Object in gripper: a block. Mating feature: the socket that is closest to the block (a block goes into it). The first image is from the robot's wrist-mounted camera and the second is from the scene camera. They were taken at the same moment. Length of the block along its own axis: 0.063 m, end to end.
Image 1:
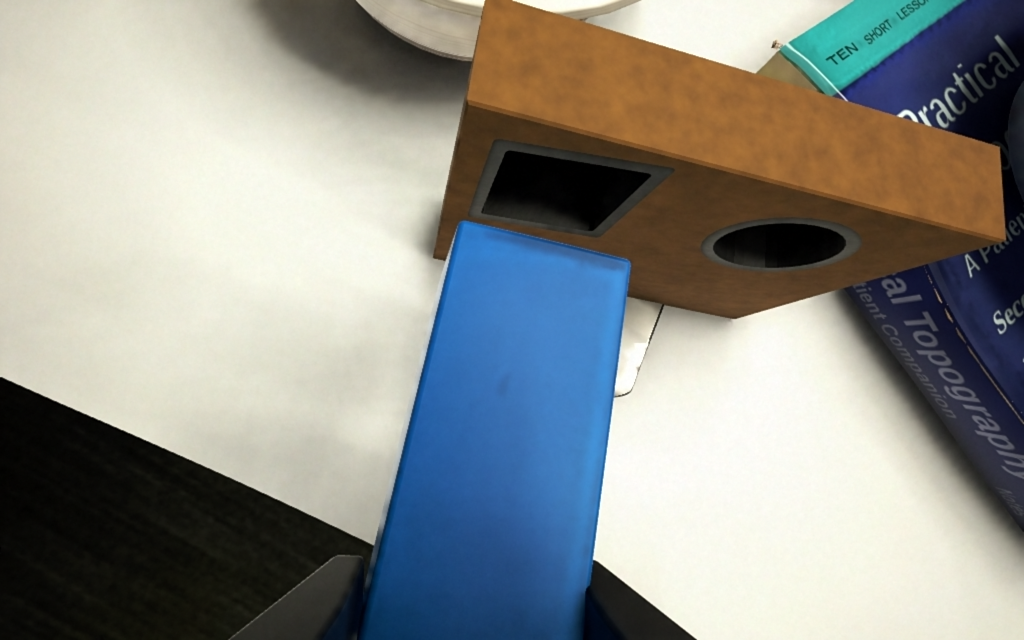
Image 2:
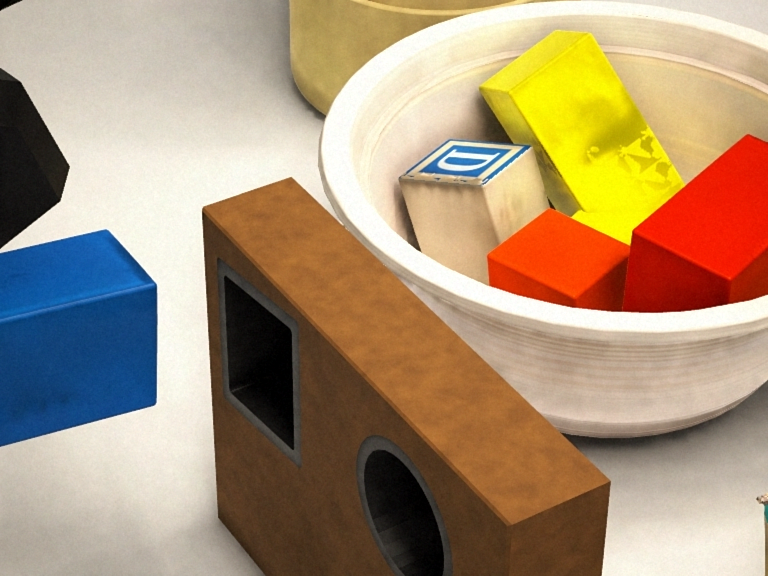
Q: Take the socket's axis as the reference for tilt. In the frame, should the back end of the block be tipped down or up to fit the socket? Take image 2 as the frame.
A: down
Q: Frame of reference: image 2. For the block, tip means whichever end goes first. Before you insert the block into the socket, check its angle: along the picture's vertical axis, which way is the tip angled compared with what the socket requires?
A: Down
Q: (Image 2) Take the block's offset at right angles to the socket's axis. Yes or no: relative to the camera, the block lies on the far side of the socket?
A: No
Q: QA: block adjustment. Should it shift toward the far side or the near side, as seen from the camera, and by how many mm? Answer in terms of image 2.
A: Far side, 5 mm
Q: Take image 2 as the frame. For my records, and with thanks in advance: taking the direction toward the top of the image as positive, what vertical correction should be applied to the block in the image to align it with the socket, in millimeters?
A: -19 mm
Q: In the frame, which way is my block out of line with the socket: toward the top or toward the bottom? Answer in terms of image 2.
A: top
